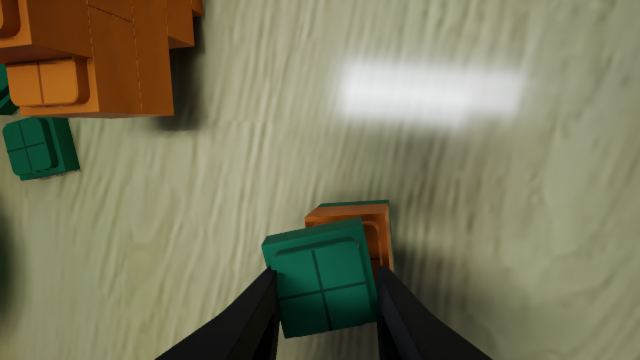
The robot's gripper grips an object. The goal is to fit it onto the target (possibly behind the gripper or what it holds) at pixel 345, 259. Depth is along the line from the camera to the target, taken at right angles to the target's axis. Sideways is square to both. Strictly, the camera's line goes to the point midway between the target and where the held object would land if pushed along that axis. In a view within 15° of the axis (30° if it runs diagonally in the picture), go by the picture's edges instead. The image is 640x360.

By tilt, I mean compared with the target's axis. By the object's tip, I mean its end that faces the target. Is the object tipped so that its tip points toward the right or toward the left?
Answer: Its tip points toward the left.
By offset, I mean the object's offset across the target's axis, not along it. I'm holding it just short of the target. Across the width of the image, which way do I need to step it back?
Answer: To the right.
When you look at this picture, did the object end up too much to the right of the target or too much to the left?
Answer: left
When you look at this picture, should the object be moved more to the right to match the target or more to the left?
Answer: right
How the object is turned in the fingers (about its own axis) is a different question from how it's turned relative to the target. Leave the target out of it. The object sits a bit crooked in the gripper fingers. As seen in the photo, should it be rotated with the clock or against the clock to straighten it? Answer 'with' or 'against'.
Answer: with
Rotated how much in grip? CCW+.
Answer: +12°
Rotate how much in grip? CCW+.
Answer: -12°
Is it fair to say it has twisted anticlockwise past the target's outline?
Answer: Yes
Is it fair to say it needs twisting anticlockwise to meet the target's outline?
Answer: No
